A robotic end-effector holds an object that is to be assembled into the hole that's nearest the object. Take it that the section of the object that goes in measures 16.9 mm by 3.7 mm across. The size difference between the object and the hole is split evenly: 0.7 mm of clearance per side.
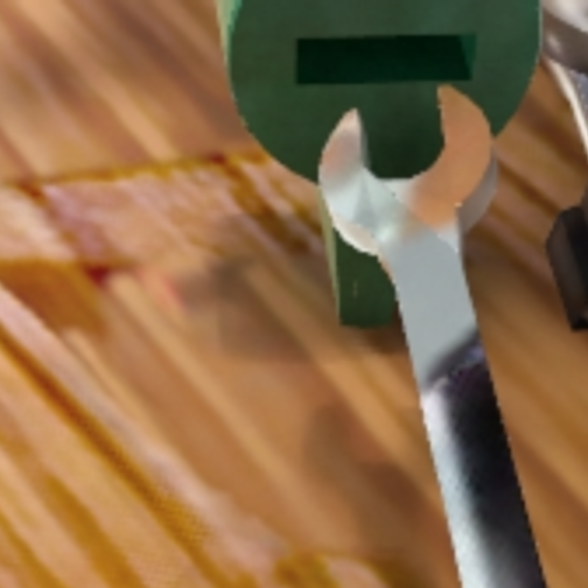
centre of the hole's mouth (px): [385, 59]
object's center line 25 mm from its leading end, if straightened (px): [438, 293]
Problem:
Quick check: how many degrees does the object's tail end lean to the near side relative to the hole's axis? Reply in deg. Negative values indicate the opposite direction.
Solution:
-6
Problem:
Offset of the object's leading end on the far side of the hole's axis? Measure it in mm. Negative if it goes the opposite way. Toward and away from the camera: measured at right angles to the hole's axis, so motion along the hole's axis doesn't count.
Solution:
-0.1
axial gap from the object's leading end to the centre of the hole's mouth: 7.9 mm
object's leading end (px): [396, 110]
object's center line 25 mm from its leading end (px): [441, 313]
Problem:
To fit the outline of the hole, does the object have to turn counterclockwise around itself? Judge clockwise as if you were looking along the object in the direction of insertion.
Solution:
no
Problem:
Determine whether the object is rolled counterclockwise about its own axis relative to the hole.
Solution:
yes
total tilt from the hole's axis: 6°
